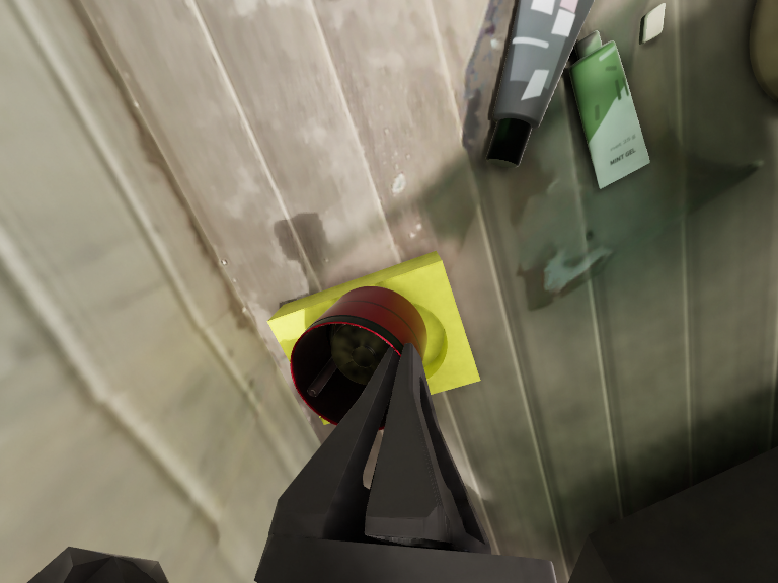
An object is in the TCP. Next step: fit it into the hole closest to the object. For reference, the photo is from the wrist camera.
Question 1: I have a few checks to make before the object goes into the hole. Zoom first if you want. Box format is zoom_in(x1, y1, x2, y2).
zoom_in(260, 170, 530, 440)
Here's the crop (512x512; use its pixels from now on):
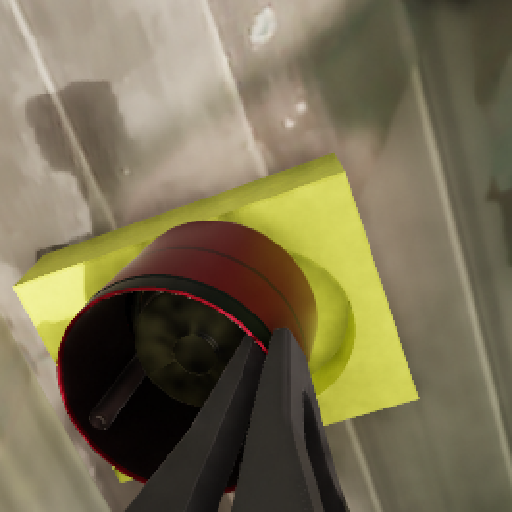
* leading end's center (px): [222, 308]
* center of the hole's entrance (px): [262, 333]
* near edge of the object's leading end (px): [225, 219]
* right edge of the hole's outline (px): [354, 340]
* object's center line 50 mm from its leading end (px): [168, 397]
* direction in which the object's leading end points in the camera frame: [0.25, -0.34, 0.91]
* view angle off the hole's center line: 30°
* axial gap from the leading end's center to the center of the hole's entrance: 9.4 mm
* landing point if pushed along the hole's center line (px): [223, 296]
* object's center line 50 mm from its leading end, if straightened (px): [209, 397]
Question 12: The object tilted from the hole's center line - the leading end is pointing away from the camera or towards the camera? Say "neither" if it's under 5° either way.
neither
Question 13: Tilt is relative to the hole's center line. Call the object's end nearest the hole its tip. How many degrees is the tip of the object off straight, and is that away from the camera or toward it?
2°, toward the camera
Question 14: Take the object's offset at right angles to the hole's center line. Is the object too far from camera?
No
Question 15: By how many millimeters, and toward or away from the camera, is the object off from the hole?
14.0 mm toward the camera.
